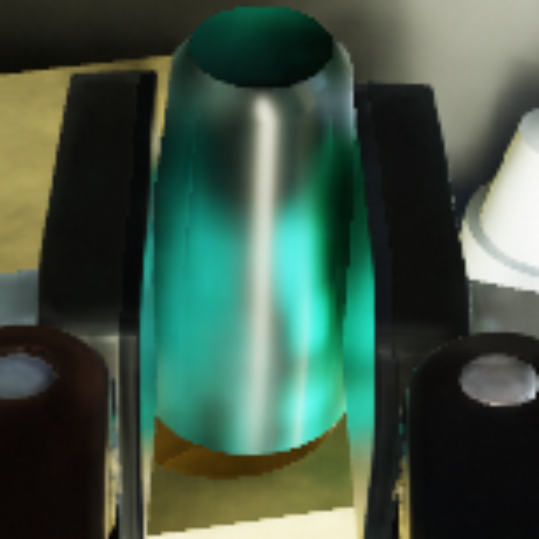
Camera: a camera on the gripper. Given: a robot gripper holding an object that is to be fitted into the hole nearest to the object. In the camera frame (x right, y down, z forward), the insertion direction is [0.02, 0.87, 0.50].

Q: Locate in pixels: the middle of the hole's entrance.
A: (229, 393)
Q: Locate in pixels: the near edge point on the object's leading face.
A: (254, 454)
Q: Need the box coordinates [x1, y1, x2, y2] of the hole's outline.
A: [115, 316, 344, 478]
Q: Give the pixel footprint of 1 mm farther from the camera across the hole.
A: 8.4
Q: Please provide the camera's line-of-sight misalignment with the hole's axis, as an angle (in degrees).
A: 46 deg
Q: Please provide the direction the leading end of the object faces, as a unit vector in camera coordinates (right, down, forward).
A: [-0.01, 0.86, 0.51]
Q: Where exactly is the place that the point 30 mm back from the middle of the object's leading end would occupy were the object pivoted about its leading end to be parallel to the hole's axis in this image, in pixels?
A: (237, 87)
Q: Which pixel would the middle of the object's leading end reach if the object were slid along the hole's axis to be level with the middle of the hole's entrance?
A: (250, 392)
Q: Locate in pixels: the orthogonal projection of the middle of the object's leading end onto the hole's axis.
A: (229, 377)
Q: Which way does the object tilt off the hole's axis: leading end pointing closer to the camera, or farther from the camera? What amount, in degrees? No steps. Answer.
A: 0 deg
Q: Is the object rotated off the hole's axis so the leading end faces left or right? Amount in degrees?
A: left, 2 deg
